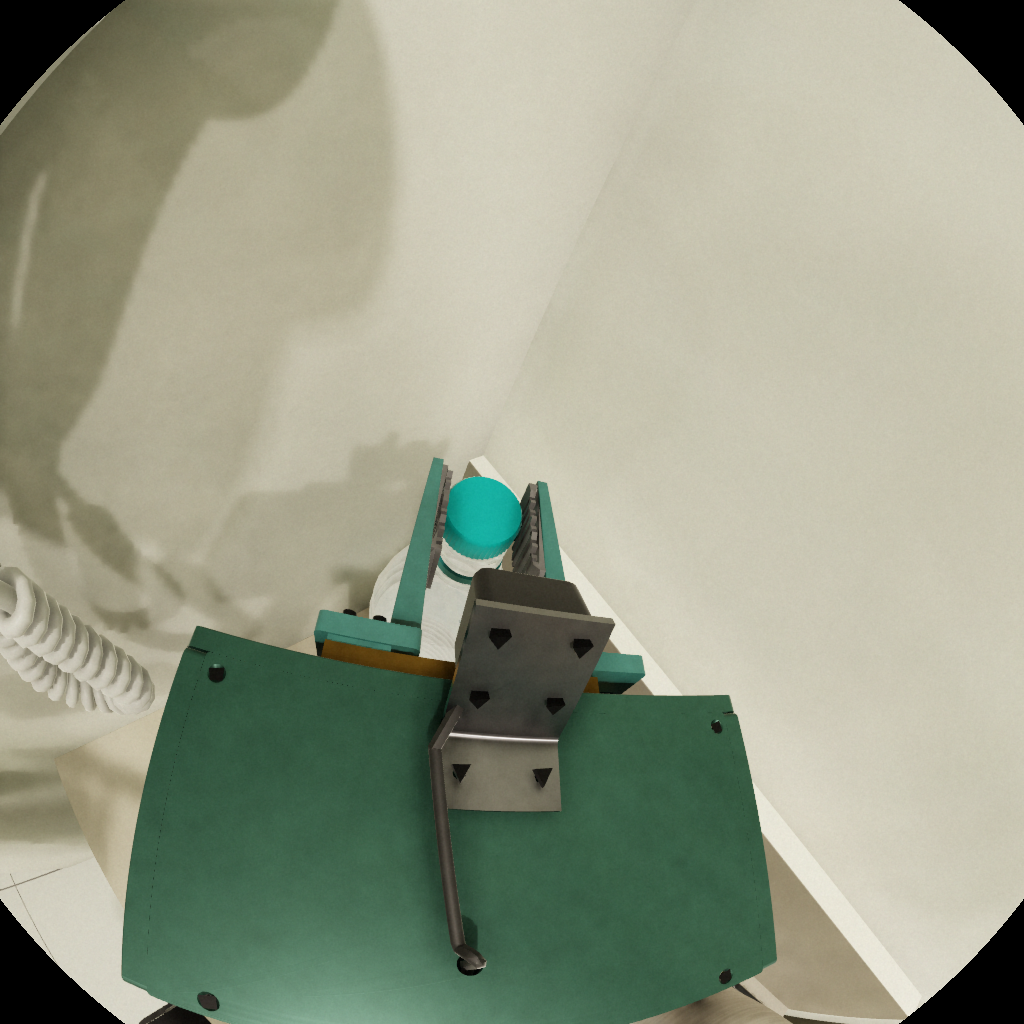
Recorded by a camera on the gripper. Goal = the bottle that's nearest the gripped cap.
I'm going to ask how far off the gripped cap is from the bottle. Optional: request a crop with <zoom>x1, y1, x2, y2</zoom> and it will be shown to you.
<zoom>420, 490, 530, 600</zoom>
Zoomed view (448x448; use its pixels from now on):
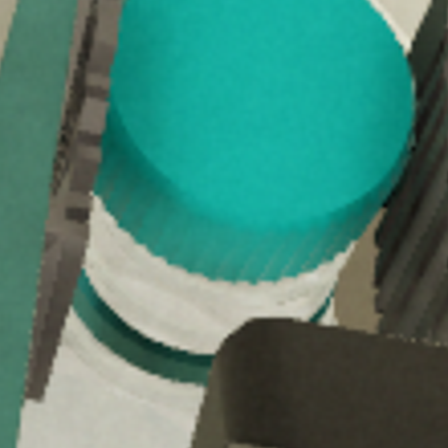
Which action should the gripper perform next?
Tilt the gripped cap's rear end 8.0° to the far side, pivoting on its bottom. Move the gripped cap 1.5 mm right and 2.6 mm to the near side. Then push it straight on.
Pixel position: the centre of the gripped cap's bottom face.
[234, 135]
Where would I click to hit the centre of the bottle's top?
[230, 180]
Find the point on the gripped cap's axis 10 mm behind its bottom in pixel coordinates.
[258, 87]
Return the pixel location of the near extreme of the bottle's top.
[180, 287]
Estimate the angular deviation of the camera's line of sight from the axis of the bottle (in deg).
37.3
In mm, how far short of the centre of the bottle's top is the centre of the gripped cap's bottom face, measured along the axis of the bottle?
3.5 mm
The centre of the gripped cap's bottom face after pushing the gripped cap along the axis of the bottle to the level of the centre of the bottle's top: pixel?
[225, 155]
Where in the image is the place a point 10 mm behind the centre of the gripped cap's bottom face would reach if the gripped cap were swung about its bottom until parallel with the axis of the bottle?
[262, 76]
